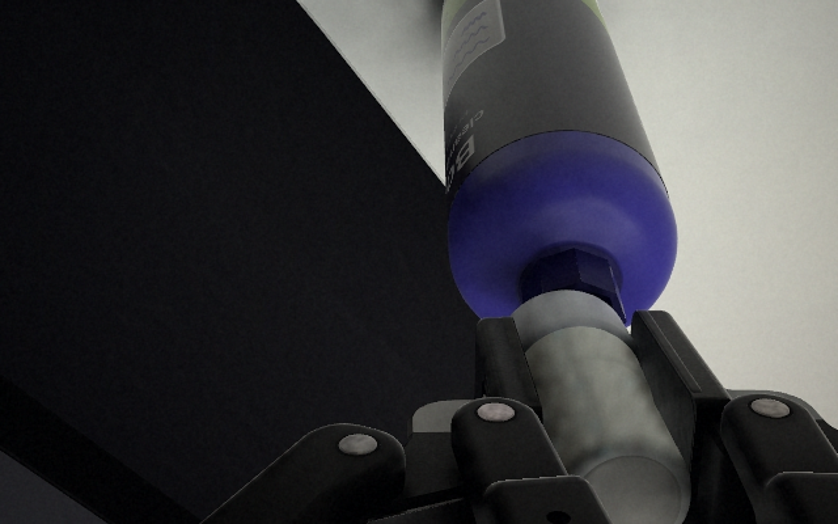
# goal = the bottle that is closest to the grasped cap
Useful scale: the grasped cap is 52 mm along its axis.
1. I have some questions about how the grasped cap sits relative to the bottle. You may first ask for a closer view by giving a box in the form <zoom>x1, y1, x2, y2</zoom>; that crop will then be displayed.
<zoom>330, 124, 730, 524</zoom>
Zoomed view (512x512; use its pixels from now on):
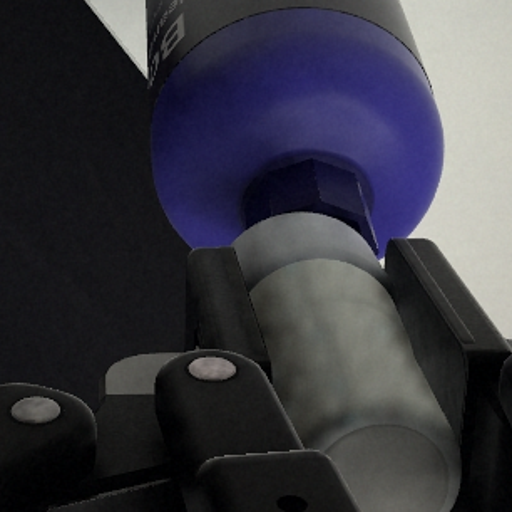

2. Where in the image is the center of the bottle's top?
(314, 251)

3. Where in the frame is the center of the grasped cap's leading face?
(295, 291)

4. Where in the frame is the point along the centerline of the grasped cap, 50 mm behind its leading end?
(376, 479)

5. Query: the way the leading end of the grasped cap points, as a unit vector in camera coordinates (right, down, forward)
[-0.03, -0.32, 0.95]

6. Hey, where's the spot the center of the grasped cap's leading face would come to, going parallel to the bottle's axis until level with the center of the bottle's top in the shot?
(287, 244)

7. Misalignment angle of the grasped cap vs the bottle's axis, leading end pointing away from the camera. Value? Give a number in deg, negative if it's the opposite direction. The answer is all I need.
18

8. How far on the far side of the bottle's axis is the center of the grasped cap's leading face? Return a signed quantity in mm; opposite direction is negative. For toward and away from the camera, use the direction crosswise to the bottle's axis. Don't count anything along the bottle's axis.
-2.3

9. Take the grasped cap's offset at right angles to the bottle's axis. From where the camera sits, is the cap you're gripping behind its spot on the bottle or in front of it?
In front

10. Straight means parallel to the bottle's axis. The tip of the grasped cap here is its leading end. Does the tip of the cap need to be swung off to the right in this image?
Yes.

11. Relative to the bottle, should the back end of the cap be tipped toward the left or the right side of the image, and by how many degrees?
Toward the left side, 6 degrees
